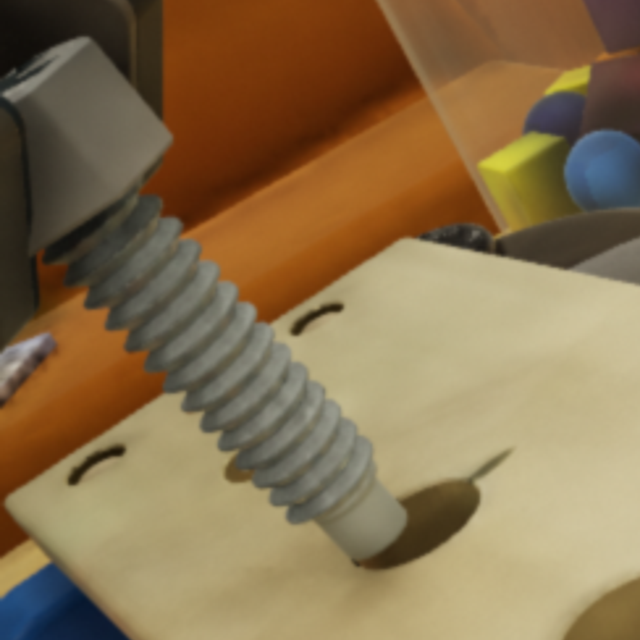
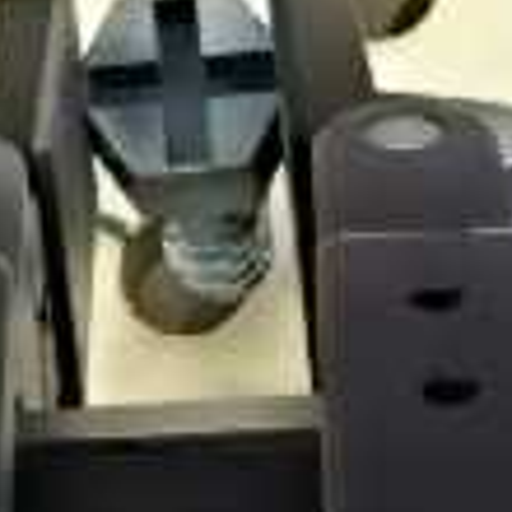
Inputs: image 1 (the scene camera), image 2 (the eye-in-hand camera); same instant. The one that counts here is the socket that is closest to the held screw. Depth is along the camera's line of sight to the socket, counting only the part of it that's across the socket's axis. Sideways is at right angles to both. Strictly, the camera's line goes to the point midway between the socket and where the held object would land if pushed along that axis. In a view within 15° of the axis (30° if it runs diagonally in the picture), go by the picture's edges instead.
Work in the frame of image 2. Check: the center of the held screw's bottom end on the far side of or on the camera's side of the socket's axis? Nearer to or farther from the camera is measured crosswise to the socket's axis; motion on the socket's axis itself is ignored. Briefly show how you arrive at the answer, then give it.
Image 2: lower end at (225, 269), socket at (185, 269)
Image 1: lower end at (379, 536), socket at (416, 522)
Let g be the gap along the axis, d the offset away from image 2's camera, and s the offset to the right in image 2
s ≈ 4.0 mm
In image 2 it looks -1.4 mm out along the axis: 0.42 g + 0.91 d - 0.02 s = -1.4
In image 1 it looks 0.7 mm out along the axis: 0.9 g - 0.17 d - 0.39 s = 0.7
Solving: g = 2.1 mm, d = -2.4 mm
=> camera's side
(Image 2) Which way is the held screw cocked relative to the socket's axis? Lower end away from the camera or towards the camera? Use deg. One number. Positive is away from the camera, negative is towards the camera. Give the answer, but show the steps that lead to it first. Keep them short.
Lower end at (225, 269)
50 mm back along its center line: (183, 84)
If it were straight, that would be at (141, 36)
The difference has a component of 58.2 px towards the camera
At about 10.14 px/mm, that's 58.2 / 10.14 = 5.7 mm
Its top leans asin(5.7 / 50) = 7° that way, so its lower end points away from the camera
=> 7
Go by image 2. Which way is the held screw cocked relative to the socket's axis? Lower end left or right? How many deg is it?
left, 2°
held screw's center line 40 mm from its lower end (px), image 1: (87, 213)
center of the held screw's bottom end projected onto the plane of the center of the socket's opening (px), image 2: (227, 277)
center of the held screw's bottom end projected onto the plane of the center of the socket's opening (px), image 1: (390, 551)
